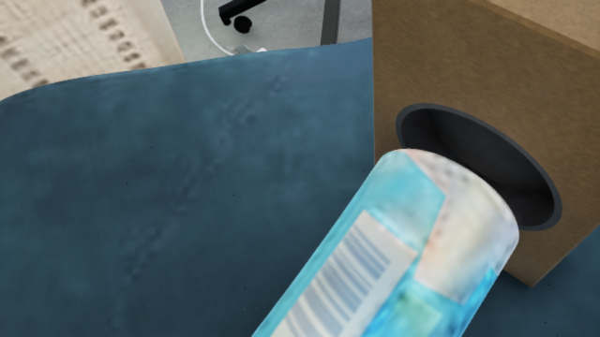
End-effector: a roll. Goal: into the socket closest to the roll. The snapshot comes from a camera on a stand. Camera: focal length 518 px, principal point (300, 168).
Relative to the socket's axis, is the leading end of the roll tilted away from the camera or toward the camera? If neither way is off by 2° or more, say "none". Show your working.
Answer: Leading end at (447, 197)
30 mm back along its center line: (394, 275)
If it were straight, that would be at (389, 273)
The difference has a component of 1.5 px toward the camera
At about 0.79 px/mm, that's 1.5 / 0.79 = 1.9 mm
Its tail end leans asin(1.9 / 30) = 4° that way, so its leading end points away from the camera
Answer: Away

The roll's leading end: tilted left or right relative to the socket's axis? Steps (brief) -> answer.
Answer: Leading end at (447, 197)
30 mm back along its center line: (394, 275)
If it were straight, that would be at (389, 273)
The difference has a component of 5.7 px right
At about 3.62 px/mm, that's 5.7 / 3.62 = 1.6 mm
Its tail end leans asin(1.6 / 30) = 3° that way, so its leading end points left
Answer: Left

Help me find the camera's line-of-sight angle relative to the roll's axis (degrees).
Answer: 63

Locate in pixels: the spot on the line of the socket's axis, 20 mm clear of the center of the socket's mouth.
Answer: (434, 218)

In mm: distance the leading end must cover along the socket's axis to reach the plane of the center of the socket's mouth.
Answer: 11.9 mm
